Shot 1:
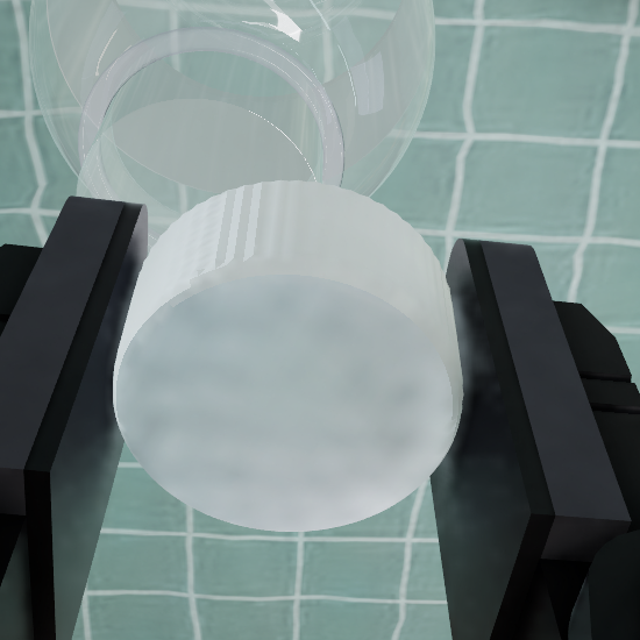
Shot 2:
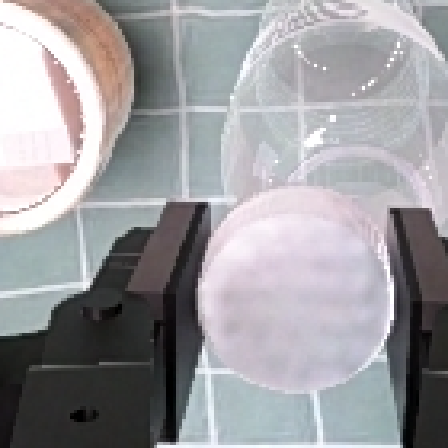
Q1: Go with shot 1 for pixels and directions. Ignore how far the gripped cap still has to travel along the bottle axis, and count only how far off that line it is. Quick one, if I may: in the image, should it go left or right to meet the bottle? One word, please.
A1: left
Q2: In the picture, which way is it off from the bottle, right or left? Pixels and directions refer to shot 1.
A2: right
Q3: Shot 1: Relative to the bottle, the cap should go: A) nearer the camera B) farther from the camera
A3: A
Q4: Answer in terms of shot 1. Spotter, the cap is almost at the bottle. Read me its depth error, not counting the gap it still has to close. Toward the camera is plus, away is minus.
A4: -2 mm
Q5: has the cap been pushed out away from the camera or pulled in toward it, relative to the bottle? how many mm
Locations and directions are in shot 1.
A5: pushed out away from the camera, 2 mm
